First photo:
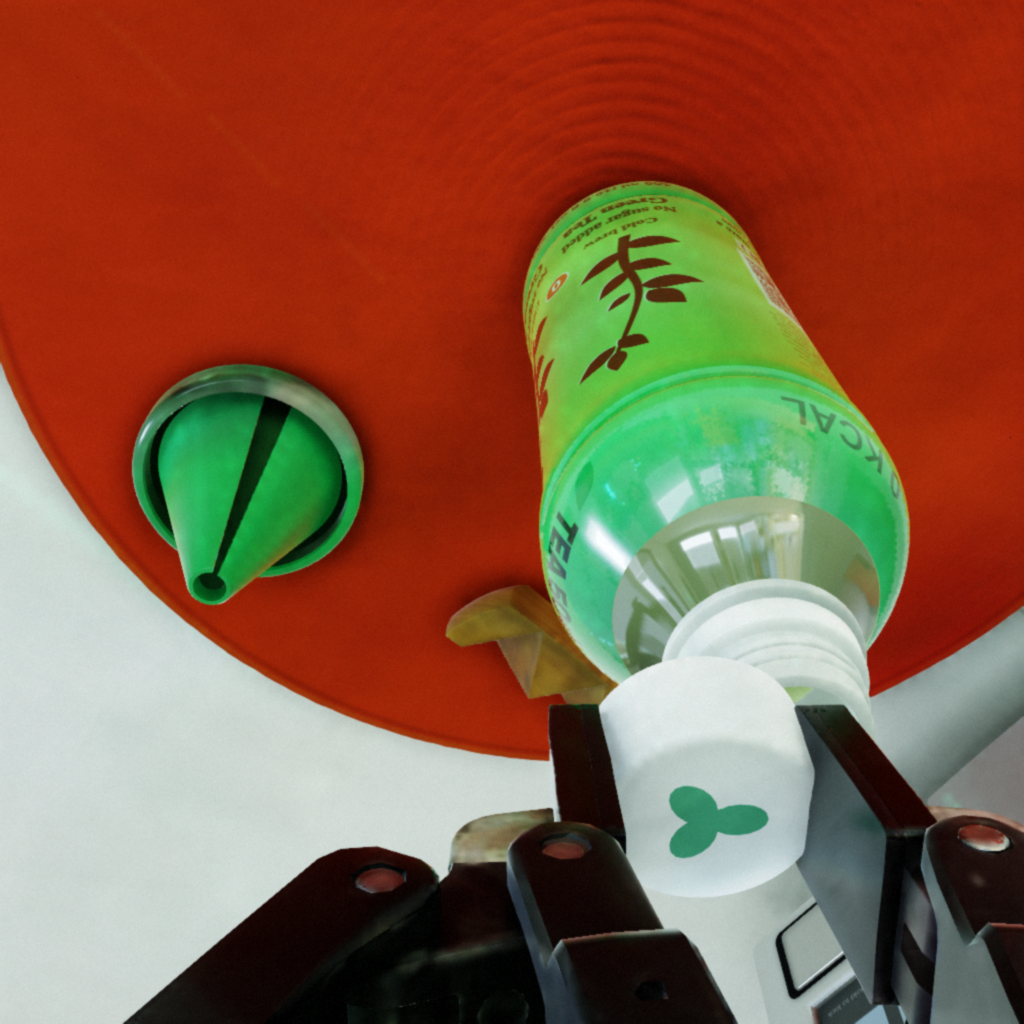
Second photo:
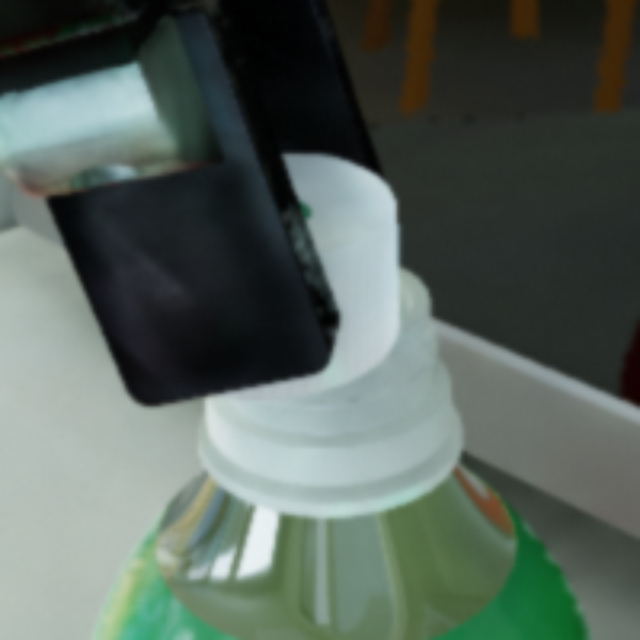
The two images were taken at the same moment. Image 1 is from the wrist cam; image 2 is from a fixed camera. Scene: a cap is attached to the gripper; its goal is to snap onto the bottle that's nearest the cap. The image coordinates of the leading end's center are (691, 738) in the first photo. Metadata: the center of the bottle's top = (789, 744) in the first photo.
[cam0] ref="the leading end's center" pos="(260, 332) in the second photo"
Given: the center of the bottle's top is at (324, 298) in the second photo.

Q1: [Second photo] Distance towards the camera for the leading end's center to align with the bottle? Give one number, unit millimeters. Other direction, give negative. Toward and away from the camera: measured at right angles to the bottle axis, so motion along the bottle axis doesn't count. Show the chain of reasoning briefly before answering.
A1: The second photo: leading end at (260, 332), bottle at (324, 298)
The first photo: leading end at (691, 738), bottle at (789, 744)
Let g be the gap along the axis, d the offset away from the second photo's camera, and s the offset to the right in the second photo
s ≈ -7.5 mm
In the second photo it looks -3.5 mm out along the axis: 0.88 g + 0.47 d + 0.01 s = -3.5
In the first photo it looks -12.7 mm across the axis (right is positive): 0.99 d - 0.15 s = -12.7
Solving: g = 3.6 mm, d = -14.0 mm
Answer: -14.0
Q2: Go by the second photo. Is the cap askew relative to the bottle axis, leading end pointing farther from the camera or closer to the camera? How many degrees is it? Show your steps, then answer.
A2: If it were straight, the cap would be seen about 61° from end-on
It's seen about 61° from end-on
Its rear end leans 61 - 61 = 0°
Answer: 0°
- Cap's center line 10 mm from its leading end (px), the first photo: (703, 787)
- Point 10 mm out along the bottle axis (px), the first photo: (804, 792)
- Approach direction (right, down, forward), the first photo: [-0.02, -0.49, 0.87]
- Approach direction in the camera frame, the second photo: [0.07, 0.92, 0.39]
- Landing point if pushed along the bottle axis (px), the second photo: (262, 360)
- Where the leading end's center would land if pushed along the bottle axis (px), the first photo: (688, 722)
